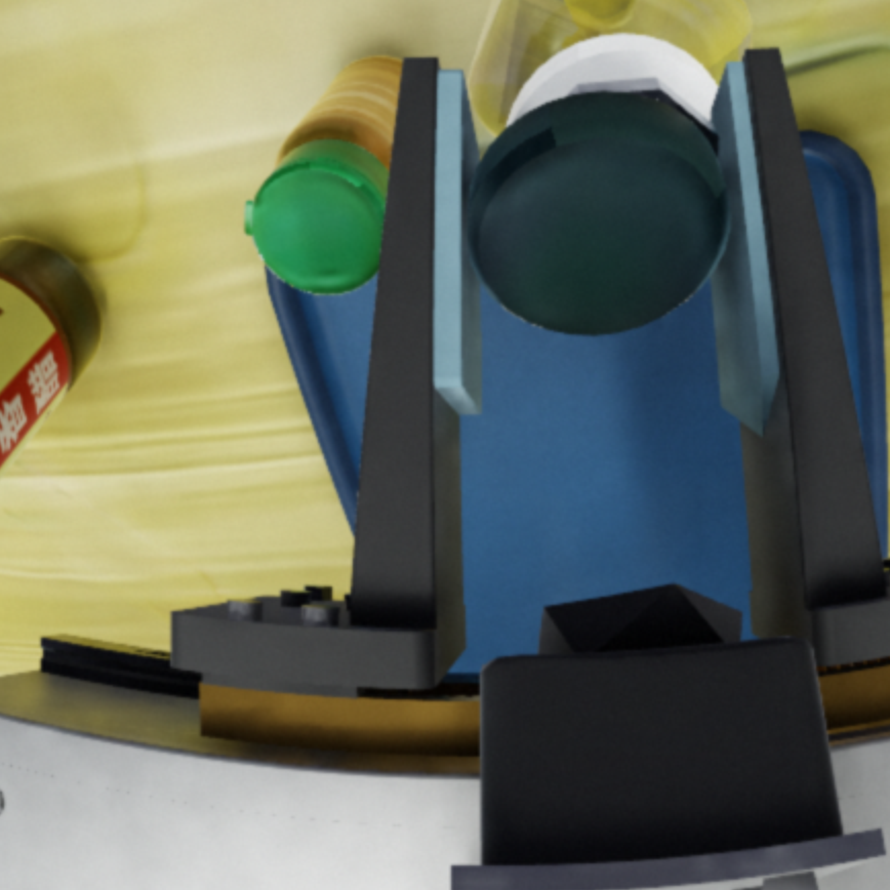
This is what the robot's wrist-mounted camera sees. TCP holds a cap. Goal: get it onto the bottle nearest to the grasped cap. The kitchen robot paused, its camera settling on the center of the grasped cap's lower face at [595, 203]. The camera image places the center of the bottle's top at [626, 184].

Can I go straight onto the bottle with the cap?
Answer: Not yet. Tilt the cap's back end 9° toward the camera, pivoting on its leading end. Shift the cap 4 mm right. Then slide it straight on.
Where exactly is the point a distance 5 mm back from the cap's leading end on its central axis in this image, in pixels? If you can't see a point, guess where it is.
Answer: [598, 224]
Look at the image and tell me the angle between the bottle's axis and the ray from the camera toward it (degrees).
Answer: 22°
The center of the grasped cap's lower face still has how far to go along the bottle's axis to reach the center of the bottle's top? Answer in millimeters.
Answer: 4 mm
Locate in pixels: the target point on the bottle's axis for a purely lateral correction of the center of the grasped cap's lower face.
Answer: [628, 196]
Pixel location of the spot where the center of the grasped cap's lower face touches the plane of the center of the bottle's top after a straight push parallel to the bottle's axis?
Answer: [594, 190]
